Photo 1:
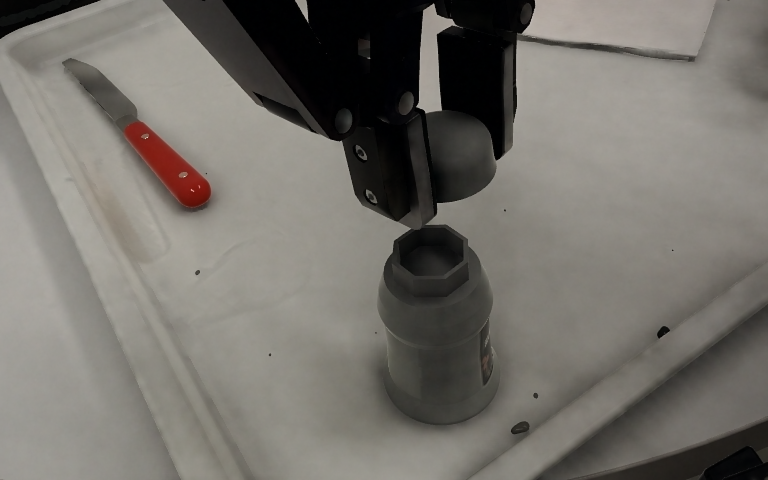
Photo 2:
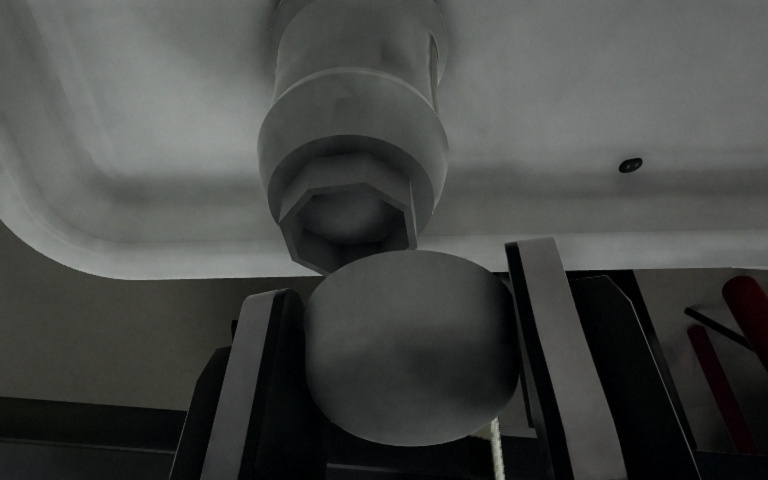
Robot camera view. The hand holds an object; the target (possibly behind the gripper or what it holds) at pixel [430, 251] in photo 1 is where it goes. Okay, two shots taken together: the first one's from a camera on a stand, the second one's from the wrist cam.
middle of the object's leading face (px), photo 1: (442, 168)
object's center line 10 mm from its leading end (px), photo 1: (439, 140)
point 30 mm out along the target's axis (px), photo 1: (423, 176)
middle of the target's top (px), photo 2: (349, 235)
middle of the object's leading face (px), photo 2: (410, 327)
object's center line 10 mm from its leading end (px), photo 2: (412, 385)
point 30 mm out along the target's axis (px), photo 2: (342, 380)
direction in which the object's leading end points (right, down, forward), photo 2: [0.01, -0.67, 0.74]
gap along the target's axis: 24.4 mm
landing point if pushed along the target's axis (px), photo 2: (406, 214)
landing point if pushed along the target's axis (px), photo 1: (446, 228)
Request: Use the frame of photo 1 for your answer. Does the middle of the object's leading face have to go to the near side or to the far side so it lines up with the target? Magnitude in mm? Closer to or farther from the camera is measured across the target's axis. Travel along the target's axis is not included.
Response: near side, 9.6 mm
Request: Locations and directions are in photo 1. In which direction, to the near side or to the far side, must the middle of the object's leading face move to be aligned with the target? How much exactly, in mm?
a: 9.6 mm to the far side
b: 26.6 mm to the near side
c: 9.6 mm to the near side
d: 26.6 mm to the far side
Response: c
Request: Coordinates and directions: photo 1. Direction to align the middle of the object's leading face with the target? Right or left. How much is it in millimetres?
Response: left, 5.6 mm
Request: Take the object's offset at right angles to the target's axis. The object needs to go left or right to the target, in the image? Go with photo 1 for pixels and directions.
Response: Left
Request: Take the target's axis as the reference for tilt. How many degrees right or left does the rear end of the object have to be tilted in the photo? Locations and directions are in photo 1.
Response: 2° right.
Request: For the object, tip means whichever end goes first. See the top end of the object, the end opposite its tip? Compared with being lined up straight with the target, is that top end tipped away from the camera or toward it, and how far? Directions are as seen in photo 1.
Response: Away from the camera, 2 degrees.
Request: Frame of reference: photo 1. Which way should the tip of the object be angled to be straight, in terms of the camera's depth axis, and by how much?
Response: Away from the camera, 2°
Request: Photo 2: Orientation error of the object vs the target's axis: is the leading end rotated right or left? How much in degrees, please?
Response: right, 1°
